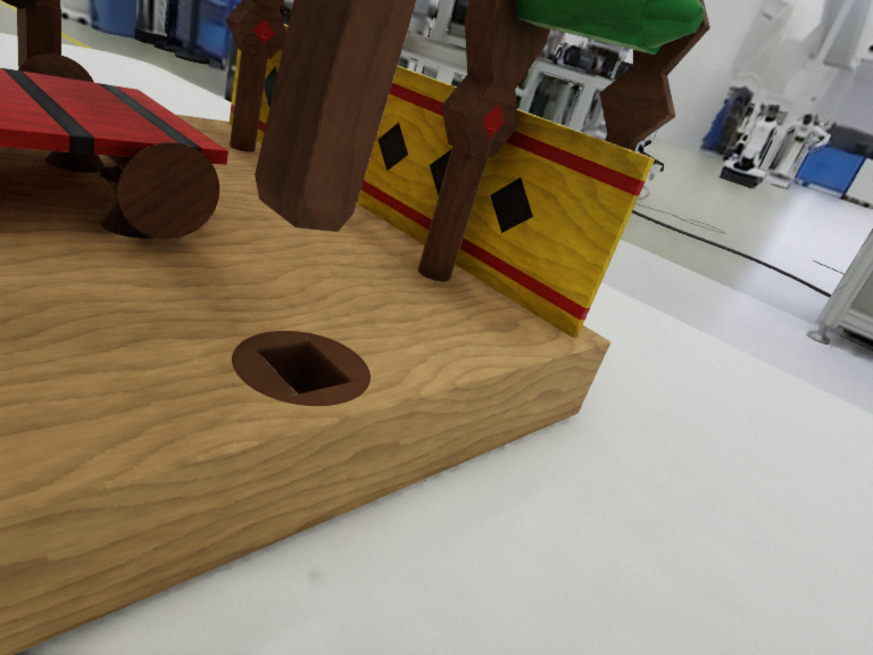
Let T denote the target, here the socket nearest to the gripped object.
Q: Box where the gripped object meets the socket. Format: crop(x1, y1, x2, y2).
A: crop(50, 0, 570, 520)
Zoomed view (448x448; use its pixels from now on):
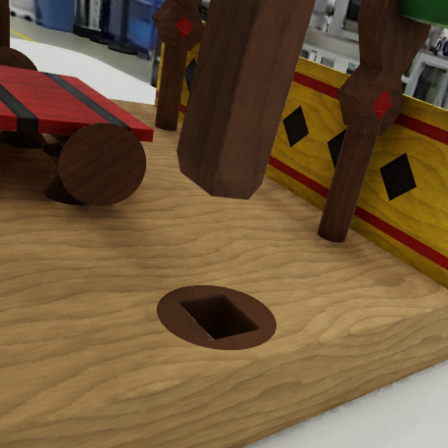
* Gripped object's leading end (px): (214, 186)
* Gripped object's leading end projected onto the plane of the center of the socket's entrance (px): (189, 322)

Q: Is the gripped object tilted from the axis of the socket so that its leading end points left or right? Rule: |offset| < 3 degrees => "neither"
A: Left
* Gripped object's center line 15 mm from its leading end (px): (233, 111)
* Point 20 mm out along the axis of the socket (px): (234, 238)

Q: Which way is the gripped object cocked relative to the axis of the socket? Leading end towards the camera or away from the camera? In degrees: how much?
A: 3 degrees towards
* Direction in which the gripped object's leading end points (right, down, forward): [-0.33, 0.87, 0.36]

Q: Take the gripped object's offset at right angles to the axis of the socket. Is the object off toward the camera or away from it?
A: toward

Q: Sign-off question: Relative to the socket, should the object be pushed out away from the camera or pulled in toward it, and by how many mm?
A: Out away from the camera, 5.2 mm
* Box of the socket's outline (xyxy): [179, 294, 258, 338]
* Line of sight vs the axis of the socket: 58 degrees
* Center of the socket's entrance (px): (218, 314)

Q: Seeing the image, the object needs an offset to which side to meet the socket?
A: The right

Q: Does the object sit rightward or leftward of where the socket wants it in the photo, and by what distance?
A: Leftward, 6.1 mm
